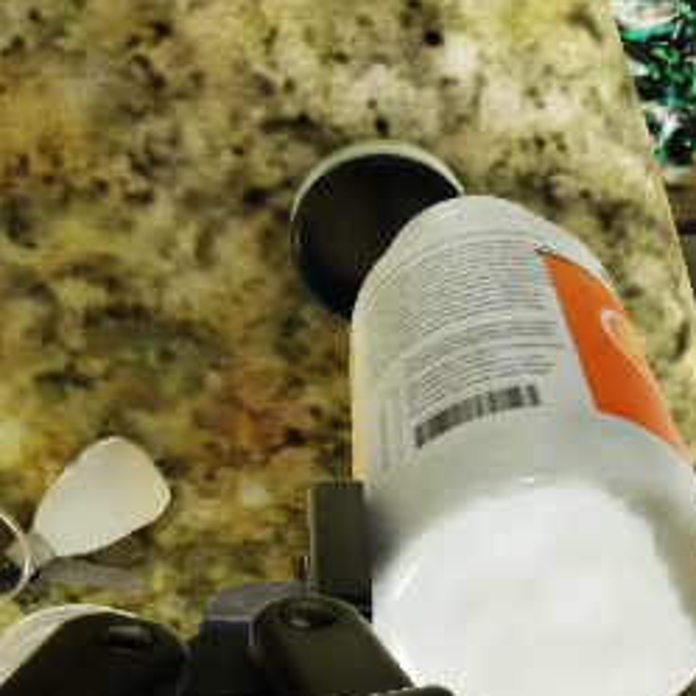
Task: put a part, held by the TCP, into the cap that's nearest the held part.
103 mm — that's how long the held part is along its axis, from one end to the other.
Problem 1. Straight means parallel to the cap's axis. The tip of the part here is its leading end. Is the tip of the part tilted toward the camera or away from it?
toward
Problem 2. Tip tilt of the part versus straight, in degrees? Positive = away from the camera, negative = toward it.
-5°
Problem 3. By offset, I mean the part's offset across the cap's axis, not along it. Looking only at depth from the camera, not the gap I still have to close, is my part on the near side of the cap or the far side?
It's on the far side.
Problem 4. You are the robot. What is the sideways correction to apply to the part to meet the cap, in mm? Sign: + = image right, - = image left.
-17.5 mm
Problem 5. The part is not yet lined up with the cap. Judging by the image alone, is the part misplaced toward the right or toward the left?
Toward the right
